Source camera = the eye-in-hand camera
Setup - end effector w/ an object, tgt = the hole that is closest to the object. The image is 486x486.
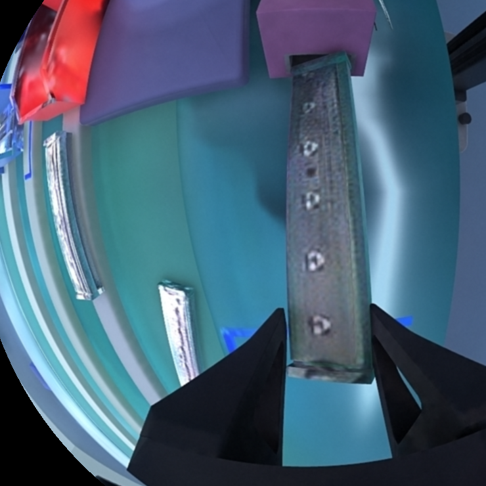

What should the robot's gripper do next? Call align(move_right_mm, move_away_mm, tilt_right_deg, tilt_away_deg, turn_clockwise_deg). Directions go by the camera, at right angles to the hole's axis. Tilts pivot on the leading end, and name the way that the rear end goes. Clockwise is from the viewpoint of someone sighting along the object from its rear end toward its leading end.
align(-0.1, 0.2, 0, 2, 22)
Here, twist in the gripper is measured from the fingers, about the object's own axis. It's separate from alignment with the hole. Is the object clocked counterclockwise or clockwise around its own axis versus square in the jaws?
counterclockwise
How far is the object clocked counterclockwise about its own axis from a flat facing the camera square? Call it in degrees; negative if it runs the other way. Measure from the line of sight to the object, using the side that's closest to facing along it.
21
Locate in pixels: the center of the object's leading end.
(320, 64)
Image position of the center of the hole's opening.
(320, 63)
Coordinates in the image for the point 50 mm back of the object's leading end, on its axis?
(321, 118)
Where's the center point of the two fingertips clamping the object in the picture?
(326, 316)
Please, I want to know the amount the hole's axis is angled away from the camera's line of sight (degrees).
40°
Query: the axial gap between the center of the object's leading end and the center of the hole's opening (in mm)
2.1 mm
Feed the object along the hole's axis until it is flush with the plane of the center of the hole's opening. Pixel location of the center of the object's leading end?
(320, 62)
